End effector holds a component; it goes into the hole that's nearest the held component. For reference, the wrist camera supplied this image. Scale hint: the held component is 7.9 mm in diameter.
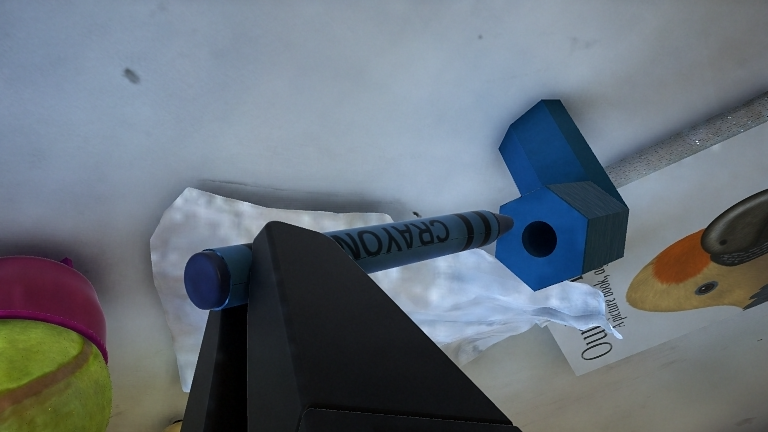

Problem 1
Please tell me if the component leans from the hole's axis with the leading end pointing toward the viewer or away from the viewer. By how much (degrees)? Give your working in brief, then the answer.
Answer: If it were straight, the component would be seen about 26° from end-on
It's seen about 27° from end-on
Its tail end leans 27 - 26 = 1° away from the viewer, so its leading end points toward the viewer
Answer: toward, 1 degree

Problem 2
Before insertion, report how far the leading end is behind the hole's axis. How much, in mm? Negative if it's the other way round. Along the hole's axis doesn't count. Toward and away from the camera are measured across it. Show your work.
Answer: Leading end at [507, 223], hole at [539, 239]
Gap along the axis ≈ 29.2 mm
Pushed straight in, it lands at [555, 213]
Its miss has a component of 22.2 px toward the viewer
Scale that way ≈ 3.51 px/mm
Offset = 22.2 / 3.51 = 6.3 mm
Answer: -6.3
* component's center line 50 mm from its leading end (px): [374, 248]
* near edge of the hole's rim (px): [556, 235]
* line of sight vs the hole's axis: 24 degrees
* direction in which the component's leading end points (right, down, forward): [0.60, -0.08, 0.79]
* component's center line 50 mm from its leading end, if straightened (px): [378, 248]
